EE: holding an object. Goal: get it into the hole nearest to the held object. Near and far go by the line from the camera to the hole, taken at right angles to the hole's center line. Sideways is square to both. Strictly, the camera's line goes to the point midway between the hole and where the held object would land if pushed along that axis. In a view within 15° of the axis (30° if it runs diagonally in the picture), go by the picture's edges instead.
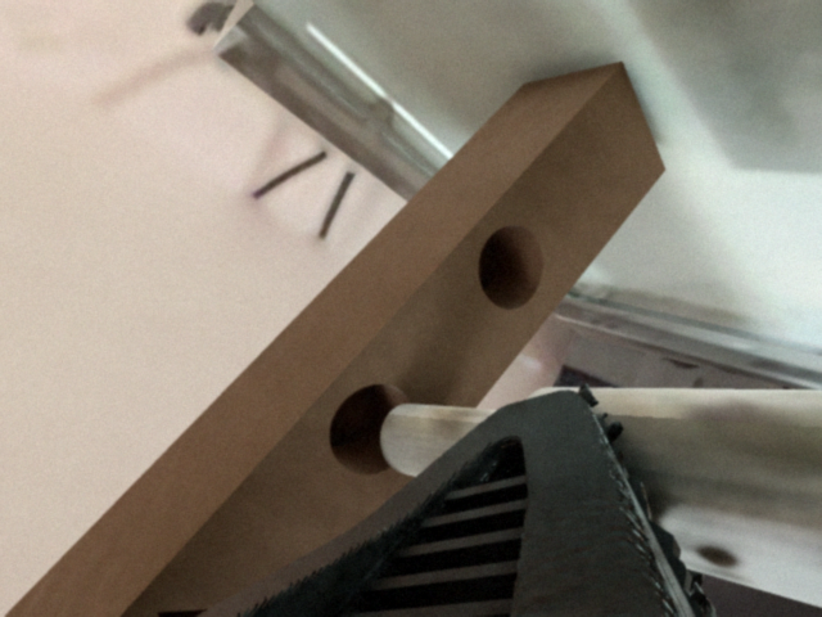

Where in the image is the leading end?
(408, 438)

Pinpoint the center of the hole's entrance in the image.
(373, 430)

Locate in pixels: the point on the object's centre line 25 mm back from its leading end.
(480, 448)

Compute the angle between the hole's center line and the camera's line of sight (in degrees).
36

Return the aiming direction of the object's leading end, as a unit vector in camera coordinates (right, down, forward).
[-0.59, 0.10, 0.80]

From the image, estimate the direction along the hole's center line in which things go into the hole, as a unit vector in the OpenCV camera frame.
[-0.55, -0.16, 0.82]

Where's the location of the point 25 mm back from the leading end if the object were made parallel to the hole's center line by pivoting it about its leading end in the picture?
(476, 481)

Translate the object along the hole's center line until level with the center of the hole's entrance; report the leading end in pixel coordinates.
(398, 432)

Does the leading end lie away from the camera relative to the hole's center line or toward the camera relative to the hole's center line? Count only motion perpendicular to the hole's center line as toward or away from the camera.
away

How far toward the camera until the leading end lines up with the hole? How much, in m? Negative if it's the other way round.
0.007

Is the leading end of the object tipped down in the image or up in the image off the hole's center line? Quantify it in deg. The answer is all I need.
14° down

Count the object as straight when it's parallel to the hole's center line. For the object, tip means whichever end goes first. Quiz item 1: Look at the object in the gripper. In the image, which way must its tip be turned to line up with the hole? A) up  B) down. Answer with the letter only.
A
